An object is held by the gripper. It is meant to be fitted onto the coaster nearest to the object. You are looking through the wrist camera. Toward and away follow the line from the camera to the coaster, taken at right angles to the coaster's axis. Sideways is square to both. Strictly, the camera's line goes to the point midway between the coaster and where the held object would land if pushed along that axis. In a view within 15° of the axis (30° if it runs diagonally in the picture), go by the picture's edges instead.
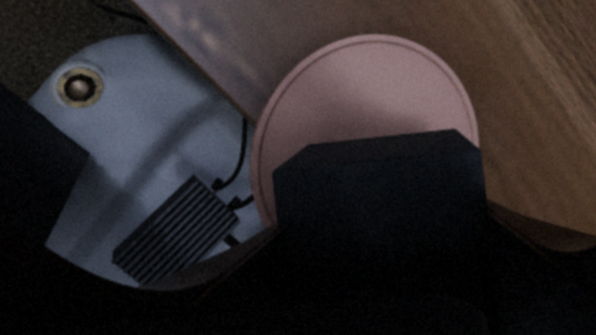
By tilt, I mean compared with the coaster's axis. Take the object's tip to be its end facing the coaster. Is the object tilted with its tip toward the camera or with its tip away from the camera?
It's tilted 25° with its tip away from the camera.
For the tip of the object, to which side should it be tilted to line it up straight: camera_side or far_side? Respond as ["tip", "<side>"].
["tip", "camera_side"]
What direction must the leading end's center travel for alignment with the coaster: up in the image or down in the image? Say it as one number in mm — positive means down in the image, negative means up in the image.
-13.7
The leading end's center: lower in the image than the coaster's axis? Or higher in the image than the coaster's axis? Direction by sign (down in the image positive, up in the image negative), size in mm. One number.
13.7
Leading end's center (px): (389,209)
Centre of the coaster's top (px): (374,158)
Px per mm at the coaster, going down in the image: 2.6
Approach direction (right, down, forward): [-0.42, -0.05, 0.91]
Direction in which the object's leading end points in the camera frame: [0.04, 0.00, 1.00]
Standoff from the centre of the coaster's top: 16.0 mm
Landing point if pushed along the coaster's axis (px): (370,197)
